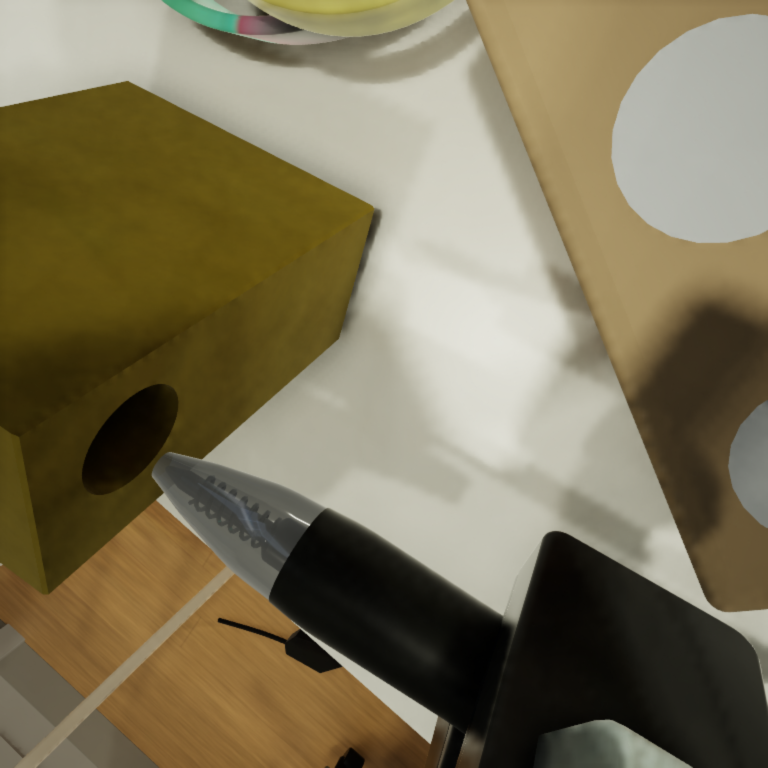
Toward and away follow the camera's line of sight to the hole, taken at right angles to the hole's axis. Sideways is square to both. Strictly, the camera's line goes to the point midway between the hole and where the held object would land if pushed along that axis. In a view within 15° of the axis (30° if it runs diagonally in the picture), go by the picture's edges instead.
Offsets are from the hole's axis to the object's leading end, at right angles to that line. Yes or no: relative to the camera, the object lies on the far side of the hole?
Yes

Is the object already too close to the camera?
No
